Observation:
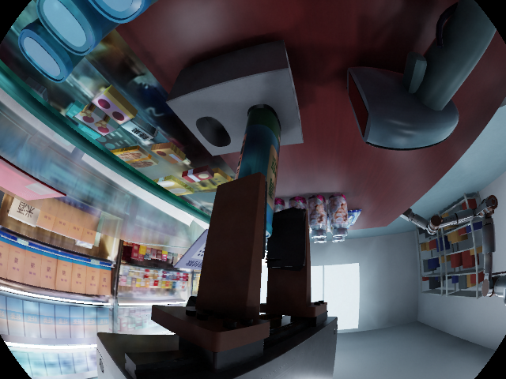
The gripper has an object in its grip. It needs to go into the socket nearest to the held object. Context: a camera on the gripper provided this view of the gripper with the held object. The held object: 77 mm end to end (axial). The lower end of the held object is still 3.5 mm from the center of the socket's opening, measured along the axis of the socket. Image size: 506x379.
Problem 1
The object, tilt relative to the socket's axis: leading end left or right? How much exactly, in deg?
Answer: right, 6°
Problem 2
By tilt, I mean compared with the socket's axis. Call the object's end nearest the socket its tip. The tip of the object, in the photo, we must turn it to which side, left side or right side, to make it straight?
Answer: left
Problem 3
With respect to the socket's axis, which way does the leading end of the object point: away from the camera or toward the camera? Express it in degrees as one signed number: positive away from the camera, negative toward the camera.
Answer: 1
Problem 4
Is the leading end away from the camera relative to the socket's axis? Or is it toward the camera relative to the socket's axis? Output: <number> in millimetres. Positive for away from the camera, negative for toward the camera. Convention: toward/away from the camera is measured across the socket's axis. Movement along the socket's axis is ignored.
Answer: 0.3
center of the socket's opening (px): (265, 123)
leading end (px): (265, 127)
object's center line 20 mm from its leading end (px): (262, 148)
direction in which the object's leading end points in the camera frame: [0.14, -0.91, 0.40]
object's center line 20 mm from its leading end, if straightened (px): (265, 148)
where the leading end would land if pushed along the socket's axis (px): (265, 123)
